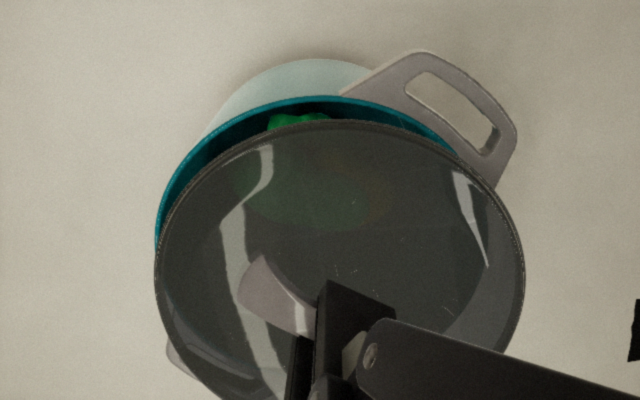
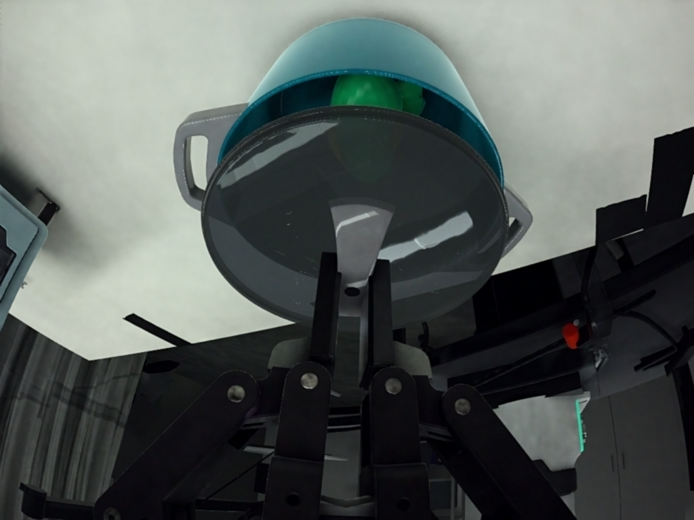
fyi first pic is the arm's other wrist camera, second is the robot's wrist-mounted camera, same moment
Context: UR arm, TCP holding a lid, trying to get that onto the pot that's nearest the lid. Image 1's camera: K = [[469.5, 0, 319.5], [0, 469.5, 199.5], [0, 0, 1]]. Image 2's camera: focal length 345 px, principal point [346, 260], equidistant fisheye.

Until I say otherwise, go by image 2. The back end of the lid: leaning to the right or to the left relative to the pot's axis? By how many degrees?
Right, 1.2 deg

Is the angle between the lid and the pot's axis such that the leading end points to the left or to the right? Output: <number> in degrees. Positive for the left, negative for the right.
+1.2

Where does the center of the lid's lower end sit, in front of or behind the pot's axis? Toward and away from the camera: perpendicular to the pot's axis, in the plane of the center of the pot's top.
Behind

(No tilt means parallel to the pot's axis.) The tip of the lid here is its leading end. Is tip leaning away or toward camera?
away

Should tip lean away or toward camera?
toward
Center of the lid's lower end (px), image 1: [336, 296]
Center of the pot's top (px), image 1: [322, 261]
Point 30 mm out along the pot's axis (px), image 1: [324, 320]
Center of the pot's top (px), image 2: [358, 207]
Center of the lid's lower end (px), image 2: [353, 248]
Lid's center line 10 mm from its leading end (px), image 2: [353, 269]
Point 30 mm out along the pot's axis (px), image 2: [353, 272]
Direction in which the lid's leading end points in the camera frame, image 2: [0.04, -0.76, 0.64]
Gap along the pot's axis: 16.2 mm
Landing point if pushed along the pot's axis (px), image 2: [356, 216]
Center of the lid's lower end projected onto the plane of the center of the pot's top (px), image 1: [334, 266]
